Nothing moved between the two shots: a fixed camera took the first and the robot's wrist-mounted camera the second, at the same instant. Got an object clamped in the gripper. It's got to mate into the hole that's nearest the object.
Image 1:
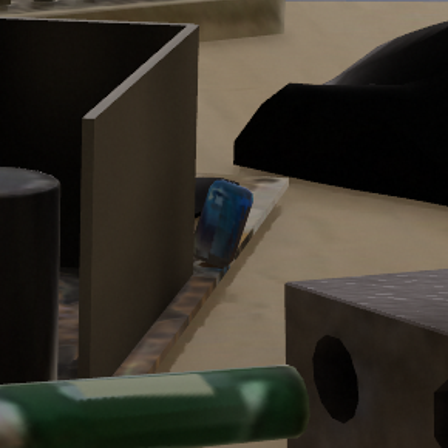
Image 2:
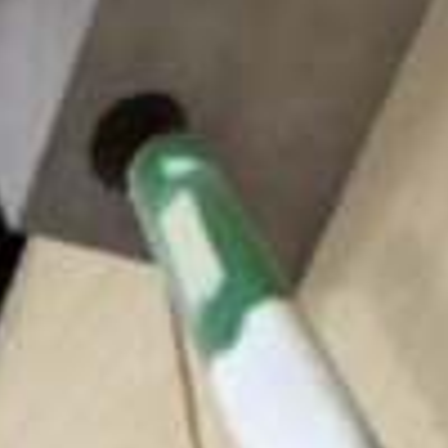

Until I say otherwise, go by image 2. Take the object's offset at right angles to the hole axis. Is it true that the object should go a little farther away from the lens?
No

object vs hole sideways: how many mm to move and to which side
1.6 mm, left

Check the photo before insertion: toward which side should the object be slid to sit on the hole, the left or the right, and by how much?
The left, 1.6 mm

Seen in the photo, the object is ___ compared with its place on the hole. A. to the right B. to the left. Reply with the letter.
A

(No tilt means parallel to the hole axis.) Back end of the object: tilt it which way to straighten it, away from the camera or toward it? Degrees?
Away from the camera, 2°

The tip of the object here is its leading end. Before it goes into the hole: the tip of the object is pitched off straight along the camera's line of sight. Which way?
Away from the lens
